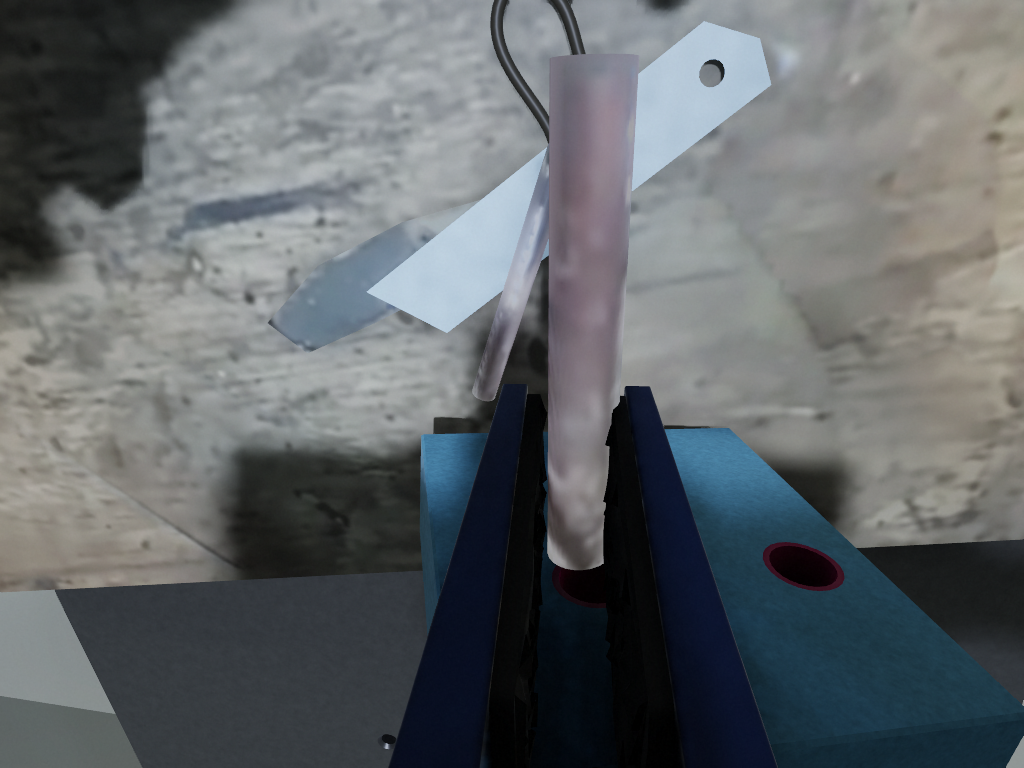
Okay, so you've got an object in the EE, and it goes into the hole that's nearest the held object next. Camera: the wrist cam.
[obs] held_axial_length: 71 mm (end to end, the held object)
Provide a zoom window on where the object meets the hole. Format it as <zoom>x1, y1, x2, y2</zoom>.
<zoom>400, 270, 730, 600</zoom>
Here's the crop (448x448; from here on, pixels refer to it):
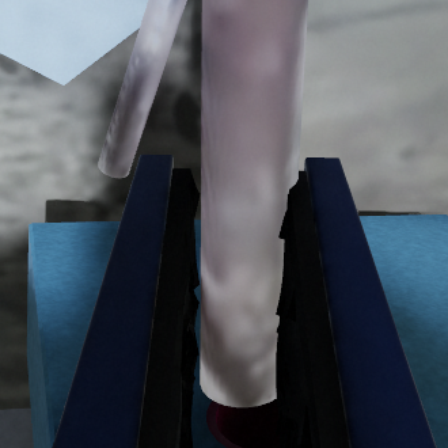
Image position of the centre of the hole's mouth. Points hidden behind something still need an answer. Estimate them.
(262, 421)
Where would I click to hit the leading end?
(243, 381)
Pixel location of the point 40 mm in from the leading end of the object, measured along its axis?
(253, 58)
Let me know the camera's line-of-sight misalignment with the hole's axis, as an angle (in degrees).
51°
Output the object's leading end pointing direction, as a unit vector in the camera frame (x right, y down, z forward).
[0.02, 0.91, 0.40]
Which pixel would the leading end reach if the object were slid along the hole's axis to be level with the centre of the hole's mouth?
(238, 417)
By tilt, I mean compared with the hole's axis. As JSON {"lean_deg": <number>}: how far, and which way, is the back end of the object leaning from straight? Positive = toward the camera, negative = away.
{"lean_deg": 2}
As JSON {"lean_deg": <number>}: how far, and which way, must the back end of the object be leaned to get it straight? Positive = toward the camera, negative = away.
{"lean_deg": -2}
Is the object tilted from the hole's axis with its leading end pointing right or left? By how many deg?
right, 5°
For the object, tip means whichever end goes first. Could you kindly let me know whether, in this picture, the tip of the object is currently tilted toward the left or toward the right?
The tip is tilted toward the right.
